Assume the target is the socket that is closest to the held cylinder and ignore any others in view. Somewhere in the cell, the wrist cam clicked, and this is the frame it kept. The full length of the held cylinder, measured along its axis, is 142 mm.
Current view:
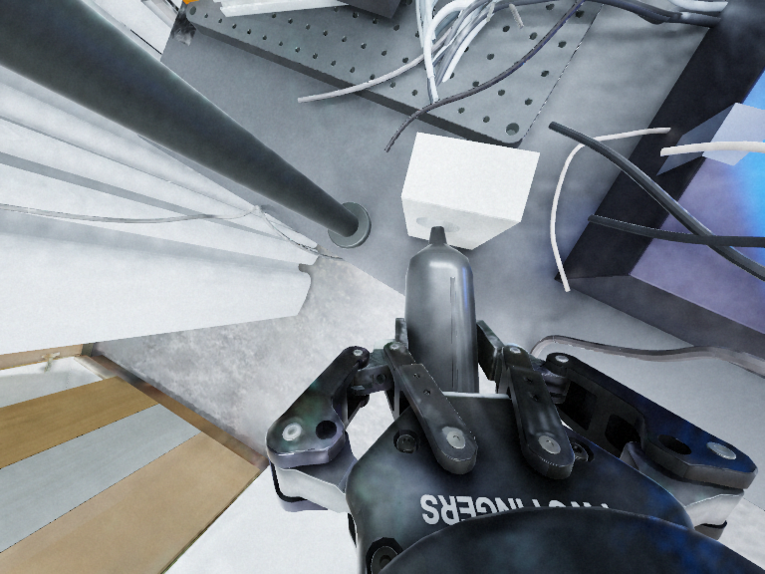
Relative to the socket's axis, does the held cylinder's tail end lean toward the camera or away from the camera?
toward
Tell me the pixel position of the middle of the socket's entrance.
(437, 225)
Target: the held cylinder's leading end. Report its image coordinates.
(437, 228)
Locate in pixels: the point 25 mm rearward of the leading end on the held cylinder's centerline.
(437, 261)
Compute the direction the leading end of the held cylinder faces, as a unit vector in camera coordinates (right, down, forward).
[0.04, -0.98, 0.20]
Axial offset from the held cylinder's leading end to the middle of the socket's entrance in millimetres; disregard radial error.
2.7 mm
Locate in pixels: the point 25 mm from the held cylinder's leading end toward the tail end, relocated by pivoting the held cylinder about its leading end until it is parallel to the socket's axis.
(428, 261)
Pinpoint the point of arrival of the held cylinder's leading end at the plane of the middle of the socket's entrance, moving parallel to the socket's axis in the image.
(438, 225)
